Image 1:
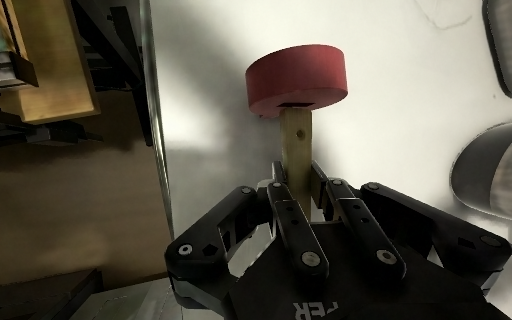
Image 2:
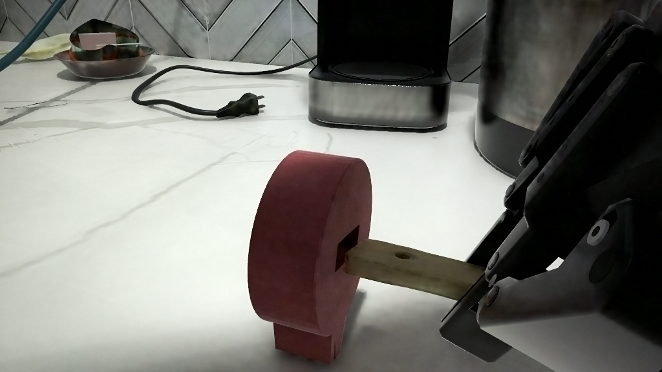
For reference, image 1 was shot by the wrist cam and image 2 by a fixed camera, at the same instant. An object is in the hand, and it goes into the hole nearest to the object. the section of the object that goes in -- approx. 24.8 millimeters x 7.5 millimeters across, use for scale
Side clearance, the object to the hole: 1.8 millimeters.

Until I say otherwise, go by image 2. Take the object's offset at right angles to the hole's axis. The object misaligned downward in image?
Yes

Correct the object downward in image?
No

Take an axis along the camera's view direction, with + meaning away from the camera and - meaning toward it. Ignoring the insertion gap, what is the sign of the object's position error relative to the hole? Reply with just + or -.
+

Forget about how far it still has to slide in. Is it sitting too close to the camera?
No

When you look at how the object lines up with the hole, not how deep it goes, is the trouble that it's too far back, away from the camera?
Yes

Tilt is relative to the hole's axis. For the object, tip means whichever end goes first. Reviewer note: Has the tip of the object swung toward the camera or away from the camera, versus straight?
The tip has swung 5° away from the camera.

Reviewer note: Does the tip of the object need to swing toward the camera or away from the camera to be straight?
The tip needs to swing 5° toward the camera.

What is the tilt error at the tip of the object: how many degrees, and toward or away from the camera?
5° away from the camera
